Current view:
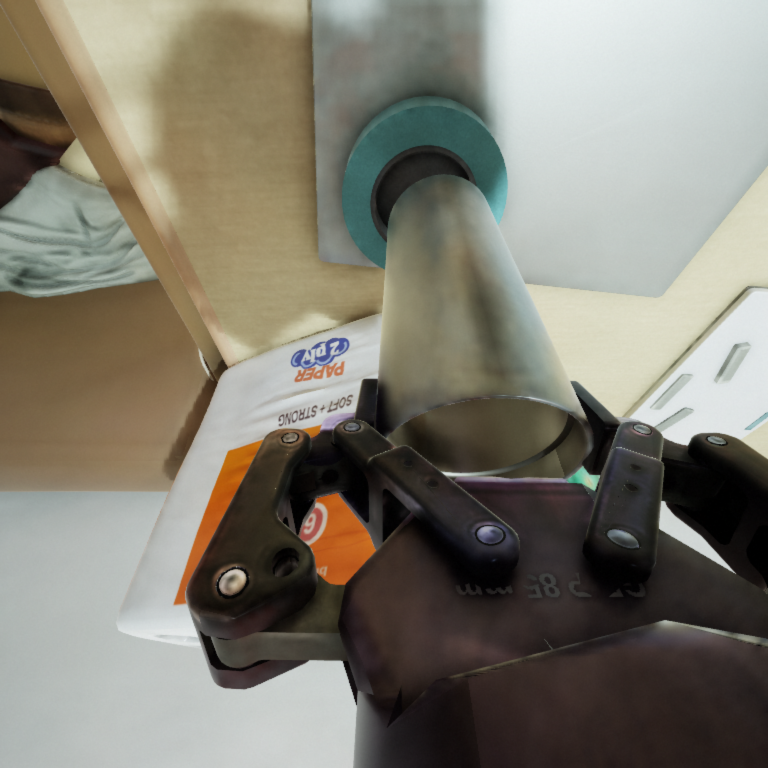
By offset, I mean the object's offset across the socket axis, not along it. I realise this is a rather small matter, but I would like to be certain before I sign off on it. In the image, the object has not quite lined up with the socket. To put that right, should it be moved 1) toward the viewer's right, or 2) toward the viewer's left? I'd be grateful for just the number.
2
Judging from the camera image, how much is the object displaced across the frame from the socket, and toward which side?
8.5 mm toward the right
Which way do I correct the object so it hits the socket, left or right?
left
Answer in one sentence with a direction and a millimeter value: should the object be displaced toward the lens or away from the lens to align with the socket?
It should be displaced 5.2 mm toward the lens.
